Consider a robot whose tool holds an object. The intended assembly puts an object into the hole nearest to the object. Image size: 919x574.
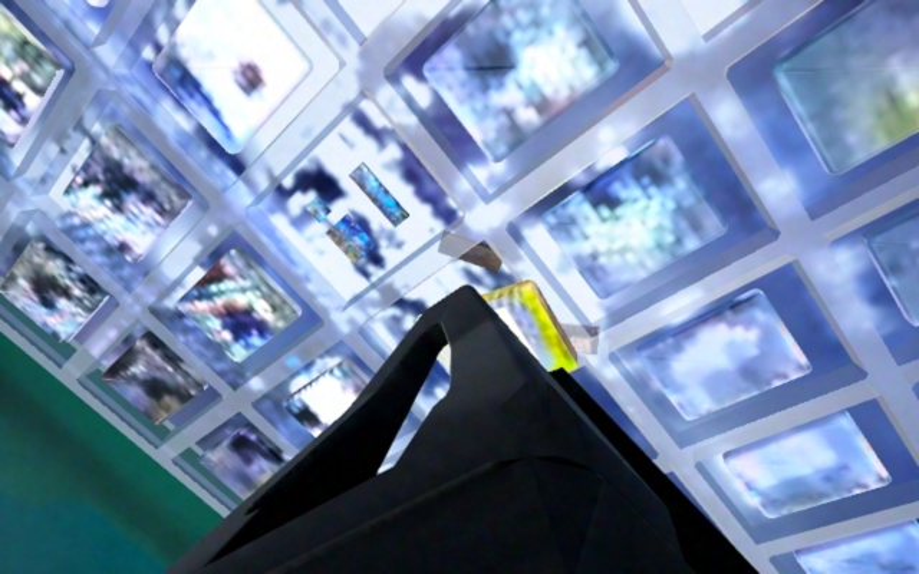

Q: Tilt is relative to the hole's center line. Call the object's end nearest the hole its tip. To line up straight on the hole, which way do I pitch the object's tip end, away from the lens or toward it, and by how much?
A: Away from the lens, 11°
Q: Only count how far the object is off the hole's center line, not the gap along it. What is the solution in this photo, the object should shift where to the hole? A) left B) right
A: A
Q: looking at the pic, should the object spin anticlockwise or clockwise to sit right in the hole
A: anticlockwise
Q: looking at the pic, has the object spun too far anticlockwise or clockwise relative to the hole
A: clockwise
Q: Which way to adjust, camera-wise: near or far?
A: Far.
